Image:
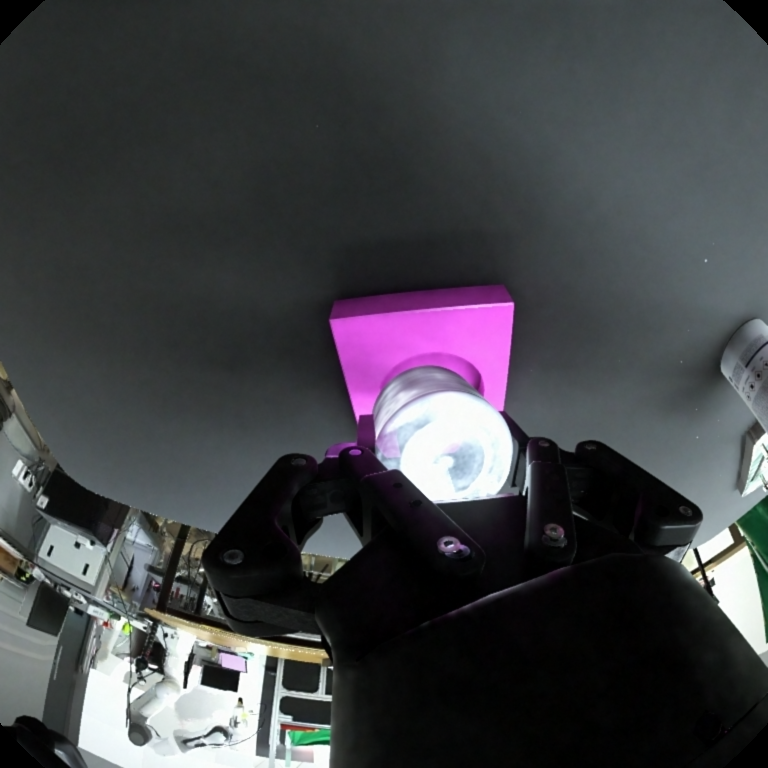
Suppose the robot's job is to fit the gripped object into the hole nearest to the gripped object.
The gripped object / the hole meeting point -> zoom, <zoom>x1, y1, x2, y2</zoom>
<zoom>300, 310, 560, 570</zoom>
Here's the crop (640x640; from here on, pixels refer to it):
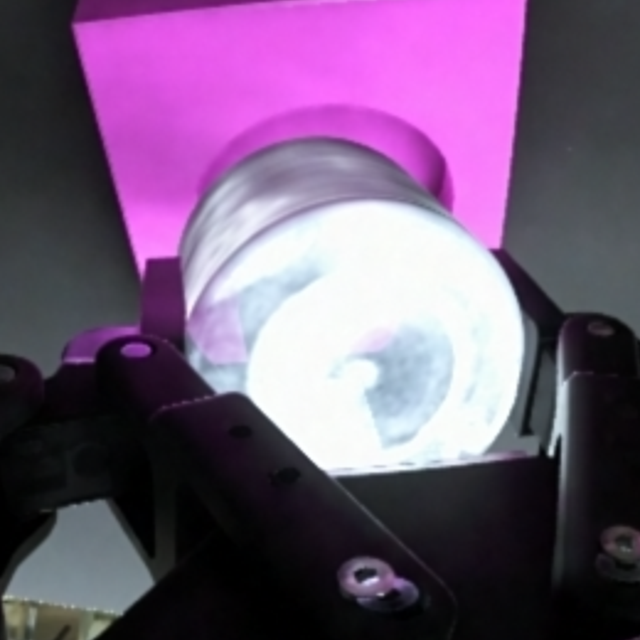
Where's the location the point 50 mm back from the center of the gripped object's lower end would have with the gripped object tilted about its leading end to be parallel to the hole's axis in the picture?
(319,487)
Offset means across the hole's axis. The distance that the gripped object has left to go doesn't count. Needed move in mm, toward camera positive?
-2.7 mm
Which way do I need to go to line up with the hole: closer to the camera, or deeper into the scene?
Deeper into the scene.
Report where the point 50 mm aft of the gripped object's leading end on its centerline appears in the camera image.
(350,387)
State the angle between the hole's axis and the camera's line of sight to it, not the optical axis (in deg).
44°
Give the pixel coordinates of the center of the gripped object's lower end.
(305,280)
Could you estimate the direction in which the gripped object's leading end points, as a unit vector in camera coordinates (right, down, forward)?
[-0.04, -0.24, 0.97]
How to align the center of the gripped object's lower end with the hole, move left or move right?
right
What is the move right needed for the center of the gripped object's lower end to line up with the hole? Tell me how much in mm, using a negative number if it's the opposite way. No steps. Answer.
4.1
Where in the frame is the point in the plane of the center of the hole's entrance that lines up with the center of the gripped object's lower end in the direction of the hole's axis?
(299,210)
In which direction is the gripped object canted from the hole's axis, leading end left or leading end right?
left
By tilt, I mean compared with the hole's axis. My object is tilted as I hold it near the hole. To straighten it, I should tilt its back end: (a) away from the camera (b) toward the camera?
a
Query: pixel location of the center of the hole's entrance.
(318,217)
